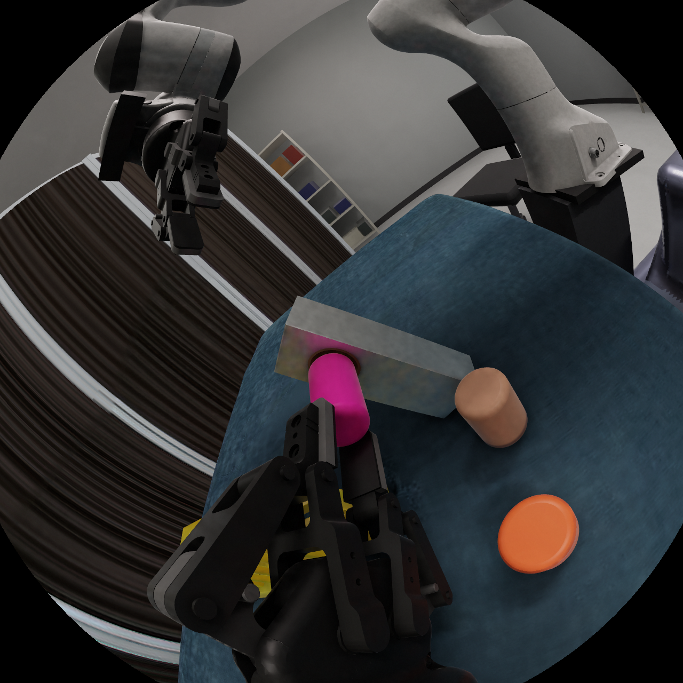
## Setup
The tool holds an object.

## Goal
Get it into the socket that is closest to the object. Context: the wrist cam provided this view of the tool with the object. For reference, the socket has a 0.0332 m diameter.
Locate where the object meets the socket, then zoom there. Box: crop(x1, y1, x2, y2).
crop(210, 290, 400, 480)
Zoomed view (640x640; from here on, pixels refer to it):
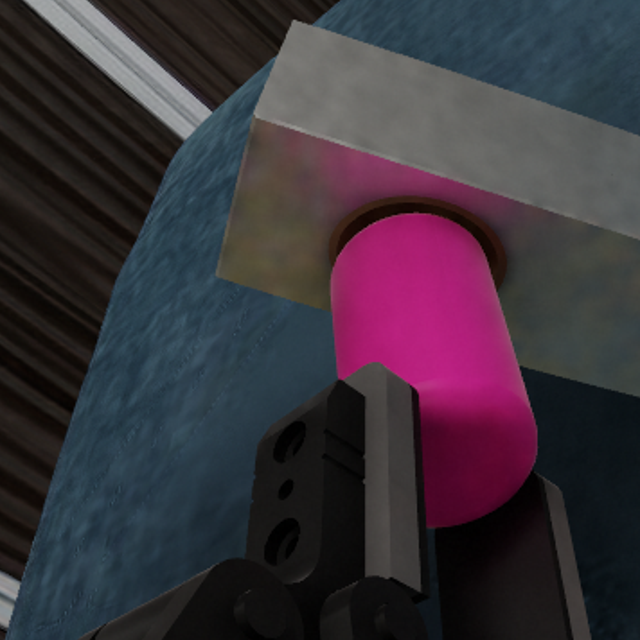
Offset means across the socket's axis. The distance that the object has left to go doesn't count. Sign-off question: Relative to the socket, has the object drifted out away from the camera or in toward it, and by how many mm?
In toward the camera, 2 mm
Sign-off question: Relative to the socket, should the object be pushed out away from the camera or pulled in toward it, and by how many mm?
Out away from the camera, 2 mm
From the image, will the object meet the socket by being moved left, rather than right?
No
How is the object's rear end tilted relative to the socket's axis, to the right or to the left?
right
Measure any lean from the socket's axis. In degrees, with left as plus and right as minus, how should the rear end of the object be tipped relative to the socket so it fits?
+12.6°
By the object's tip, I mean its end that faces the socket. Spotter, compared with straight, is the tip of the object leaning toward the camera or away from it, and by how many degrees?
Away from the camera, 18.2°
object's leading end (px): (410, 283)
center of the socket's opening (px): (416, 261)
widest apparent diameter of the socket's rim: 162 px
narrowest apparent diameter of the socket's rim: 108 px
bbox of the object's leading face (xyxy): [329, 212, 488, 348]
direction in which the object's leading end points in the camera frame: [-0.17, -0.42, 0.89]
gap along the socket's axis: 8 mm
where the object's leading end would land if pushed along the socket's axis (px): (414, 255)
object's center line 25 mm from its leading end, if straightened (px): (393, 385)
